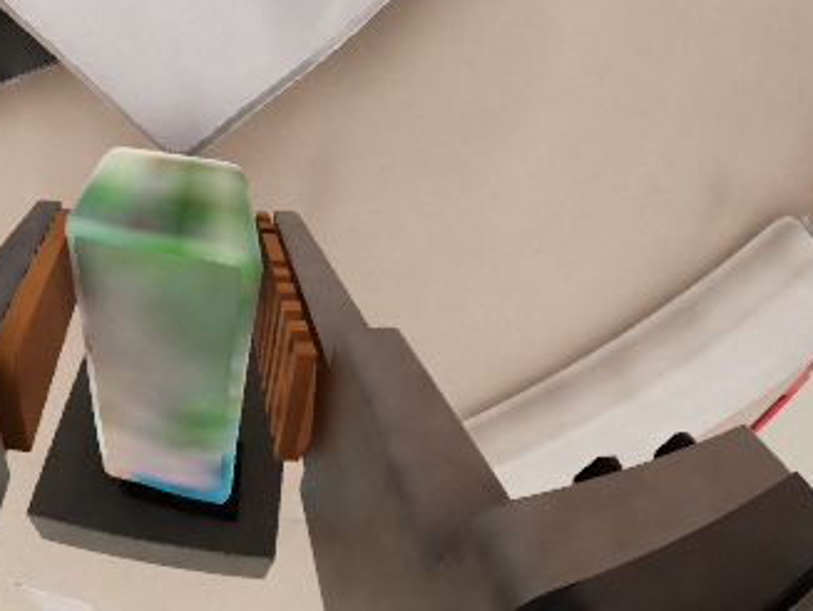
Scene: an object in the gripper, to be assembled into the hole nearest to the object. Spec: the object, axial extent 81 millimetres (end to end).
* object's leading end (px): (172, 456)
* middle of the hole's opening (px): (185, 472)
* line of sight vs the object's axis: 27 degrees
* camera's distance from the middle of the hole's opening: 15.2 cm
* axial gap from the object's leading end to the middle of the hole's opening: 10.9 mm
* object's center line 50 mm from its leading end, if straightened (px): (170, 333)
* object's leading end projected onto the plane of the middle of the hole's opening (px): (173, 473)
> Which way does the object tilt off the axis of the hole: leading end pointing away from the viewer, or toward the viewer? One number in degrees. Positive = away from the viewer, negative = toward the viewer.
-1
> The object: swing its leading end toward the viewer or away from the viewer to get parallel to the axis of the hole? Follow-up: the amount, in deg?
away, 1 degree
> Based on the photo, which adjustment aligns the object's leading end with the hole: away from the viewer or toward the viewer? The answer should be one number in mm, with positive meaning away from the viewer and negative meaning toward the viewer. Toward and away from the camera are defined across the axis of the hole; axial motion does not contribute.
0.3
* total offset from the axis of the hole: 3.1 mm
